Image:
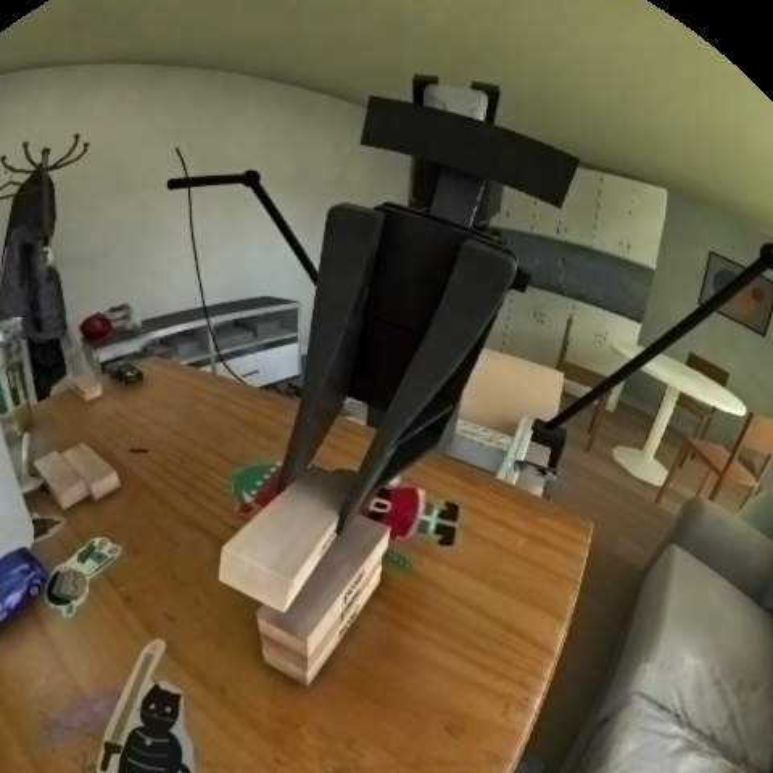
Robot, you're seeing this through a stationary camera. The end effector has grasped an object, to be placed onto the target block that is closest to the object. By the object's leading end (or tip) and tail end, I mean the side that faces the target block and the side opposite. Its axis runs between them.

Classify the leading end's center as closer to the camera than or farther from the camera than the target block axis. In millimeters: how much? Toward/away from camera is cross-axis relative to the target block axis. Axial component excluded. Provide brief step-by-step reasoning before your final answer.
Leading end at [296, 539], target block at [330, 565]
Gap along the axis ≈ 20.8 mm
Pushed straight on, it lands at [297, 575]
Its miss has a component of 10.4 px closer to the camera
Scale that way ≈ 1.73 px/mm
Offset = 10.4 / 1.73 = 6.0 mm
Final answer: 6.0 mm closer
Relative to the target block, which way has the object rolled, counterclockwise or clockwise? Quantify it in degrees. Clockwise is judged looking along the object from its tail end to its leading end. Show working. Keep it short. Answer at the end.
Across its leading end, its midline runs from [268, 526] to [324, 552]
Matched to the target block, that would run from [271, 524] to [322, 555]
So it's rolled about 10° counterclockwise
Final answer: 10 deg counterclockwise
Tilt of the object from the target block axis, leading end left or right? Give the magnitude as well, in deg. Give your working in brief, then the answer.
Leading end at [296, 539]
10 mm back along its center line: [302, 519]
If it were straight, that would be at [295, 520]
The difference has a component of 6.5 px right
At about 2.68 px/mm, that's 6.5 / 2.68 = 2.4 mm
Its tail end leans asin(2.4 / 10) = 14° that way, so its leading end points left
Final answer: 14 deg left
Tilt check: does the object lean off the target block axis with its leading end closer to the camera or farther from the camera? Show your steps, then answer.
If it were straight, the object would be seen about 46° from end-on
It's seen about 53° from end-on
Its tail end leans 53 - 46 = 7° farther from the camera, so its leading end points closer to the camera
Final answer: closer
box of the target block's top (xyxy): [253, 508, 392, 641]
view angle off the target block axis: 43 deg
